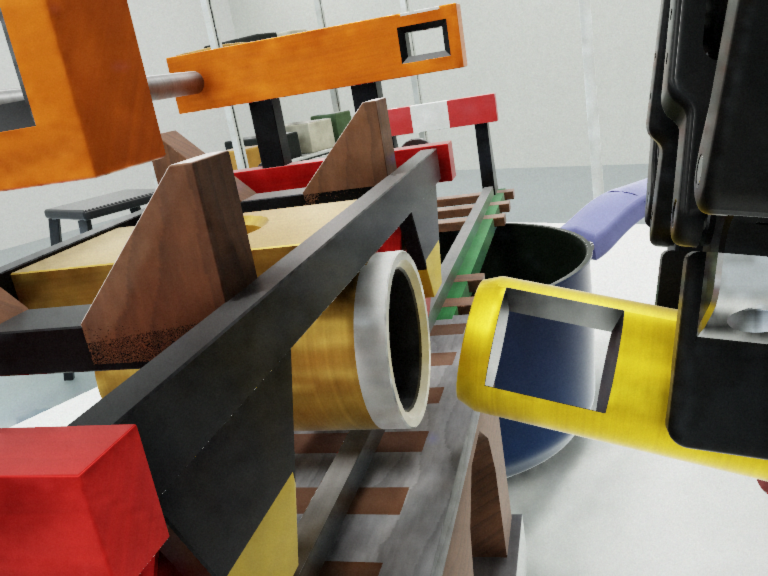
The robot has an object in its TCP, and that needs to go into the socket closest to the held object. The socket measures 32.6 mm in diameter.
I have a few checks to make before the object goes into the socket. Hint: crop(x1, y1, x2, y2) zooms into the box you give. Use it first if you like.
crop(270, 136, 710, 576)
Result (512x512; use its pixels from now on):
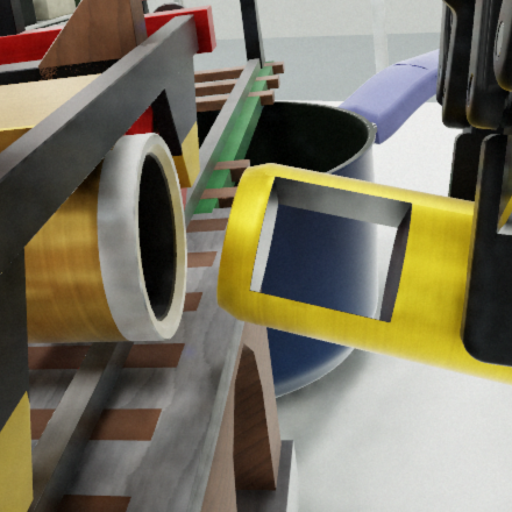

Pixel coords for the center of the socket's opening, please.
[162, 234]

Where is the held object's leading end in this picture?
[233, 236]

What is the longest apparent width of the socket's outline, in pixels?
176

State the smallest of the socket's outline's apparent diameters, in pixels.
42

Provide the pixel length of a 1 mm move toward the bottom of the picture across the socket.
5.0

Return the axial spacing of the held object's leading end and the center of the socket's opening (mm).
13.3

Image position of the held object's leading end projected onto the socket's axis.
[228, 231]

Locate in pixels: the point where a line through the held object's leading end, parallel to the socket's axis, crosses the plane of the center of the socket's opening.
[169, 239]

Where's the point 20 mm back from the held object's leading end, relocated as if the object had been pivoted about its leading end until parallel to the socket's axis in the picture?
[335, 232]

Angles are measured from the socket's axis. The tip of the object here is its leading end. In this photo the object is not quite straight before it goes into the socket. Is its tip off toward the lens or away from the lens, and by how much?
Toward the lens, 2°

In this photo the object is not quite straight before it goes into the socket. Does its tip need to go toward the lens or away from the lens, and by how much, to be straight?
Away from the lens, 2°

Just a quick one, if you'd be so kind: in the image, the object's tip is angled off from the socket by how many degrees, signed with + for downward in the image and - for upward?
-15°

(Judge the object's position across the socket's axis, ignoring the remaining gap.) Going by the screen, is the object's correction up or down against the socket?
The correction is up on the screen.

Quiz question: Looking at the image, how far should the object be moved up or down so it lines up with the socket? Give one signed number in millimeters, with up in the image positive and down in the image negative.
+1.1 mm

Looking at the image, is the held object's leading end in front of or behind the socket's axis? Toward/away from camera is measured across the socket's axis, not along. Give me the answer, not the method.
Behind
